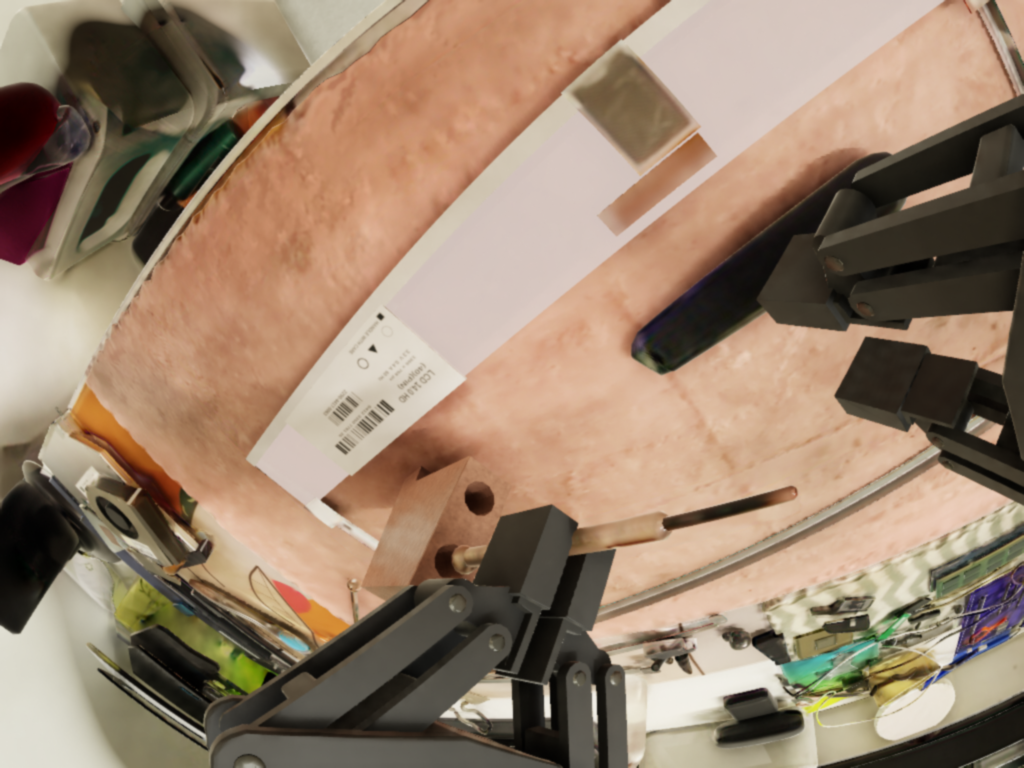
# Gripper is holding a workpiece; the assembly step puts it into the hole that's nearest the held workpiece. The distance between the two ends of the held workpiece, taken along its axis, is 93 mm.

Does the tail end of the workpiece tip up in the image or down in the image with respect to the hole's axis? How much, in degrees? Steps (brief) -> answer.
Leading end at [462, 559]
50 mm back along its center line: [591, 541]
If it were straight, that would be at [591, 537]
The difference has a component of 4.2 px down in the image
At about 4.97 px/mm, that's 4.2 / 4.97 = 0.8 mm
Its tail end leans asin(0.8 / 50) = 1° that way, so its leading end points up in the image
Answer: Down, 1 degree

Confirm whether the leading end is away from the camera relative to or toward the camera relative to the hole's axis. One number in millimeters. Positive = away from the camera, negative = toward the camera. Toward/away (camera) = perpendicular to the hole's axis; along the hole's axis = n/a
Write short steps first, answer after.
Leading end at [462, 559], hole at [451, 562]
Gap along the axis ≈ 12.1 mm
Pushed straight in, it lands at [442, 562]
Its miss has a component of 9.2 px toward the camera
Scale that way ≈ 2.94 px/mm
Offset = 9.2 / 2.94 = 3.1 mm
Answer: -3.1

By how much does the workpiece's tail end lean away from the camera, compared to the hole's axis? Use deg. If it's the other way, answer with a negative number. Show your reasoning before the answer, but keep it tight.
If it were straight, the workpiece would be seen about 31° from end-on
It's seen about 30° from end-on
Its tail end leans 31 - 30 = 1° toward the camera, so its leading end points away from the camera
Answer: -1
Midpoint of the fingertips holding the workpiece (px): [561, 518]
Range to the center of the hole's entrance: 15.2 cm
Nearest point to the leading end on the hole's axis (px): [472, 559]
